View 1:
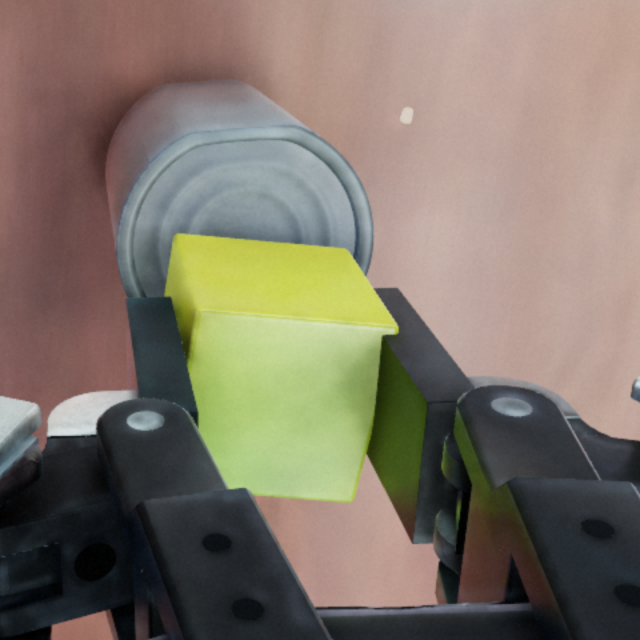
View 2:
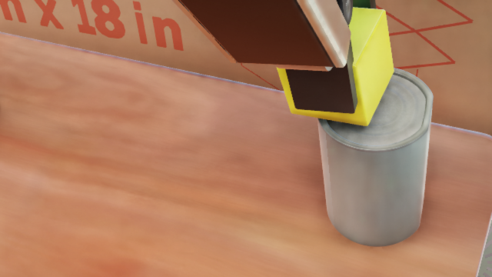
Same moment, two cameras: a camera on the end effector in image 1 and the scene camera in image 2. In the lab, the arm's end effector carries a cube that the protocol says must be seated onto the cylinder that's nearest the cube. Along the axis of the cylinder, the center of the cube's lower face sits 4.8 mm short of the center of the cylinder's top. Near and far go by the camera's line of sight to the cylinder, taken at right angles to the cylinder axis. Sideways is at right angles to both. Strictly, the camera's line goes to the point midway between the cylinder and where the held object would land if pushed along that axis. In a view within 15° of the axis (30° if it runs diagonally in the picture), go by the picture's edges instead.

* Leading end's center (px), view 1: (245, 322)
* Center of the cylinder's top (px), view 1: (244, 245)
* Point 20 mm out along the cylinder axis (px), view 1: (264, 280)
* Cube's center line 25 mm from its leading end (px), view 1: (273, 398)
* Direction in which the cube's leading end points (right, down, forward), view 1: [0.00, -0.43, 0.90]
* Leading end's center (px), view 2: (342, 92)
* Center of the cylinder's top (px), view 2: (375, 107)
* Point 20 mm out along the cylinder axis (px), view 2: (375, 66)
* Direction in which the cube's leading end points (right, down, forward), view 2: [0.27, 0.66, 0.70]
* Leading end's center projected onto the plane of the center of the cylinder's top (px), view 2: (343, 101)
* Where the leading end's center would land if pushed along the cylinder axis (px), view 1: (240, 313)
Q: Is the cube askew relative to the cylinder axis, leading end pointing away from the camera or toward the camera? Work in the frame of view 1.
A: Toward
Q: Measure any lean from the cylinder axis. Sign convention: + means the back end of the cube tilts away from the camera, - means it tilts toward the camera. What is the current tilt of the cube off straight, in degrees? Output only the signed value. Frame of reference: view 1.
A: +6.6
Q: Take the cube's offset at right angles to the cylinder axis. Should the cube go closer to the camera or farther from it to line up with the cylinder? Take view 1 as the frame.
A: Closer
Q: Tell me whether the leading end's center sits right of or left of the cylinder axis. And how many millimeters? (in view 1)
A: Left, 5.8 mm
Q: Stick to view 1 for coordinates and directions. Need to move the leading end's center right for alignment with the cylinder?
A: Yes
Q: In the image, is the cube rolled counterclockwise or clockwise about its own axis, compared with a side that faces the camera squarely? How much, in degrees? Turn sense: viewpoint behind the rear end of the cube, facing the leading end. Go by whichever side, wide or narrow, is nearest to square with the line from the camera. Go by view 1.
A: Clockwise, 28.0 deg
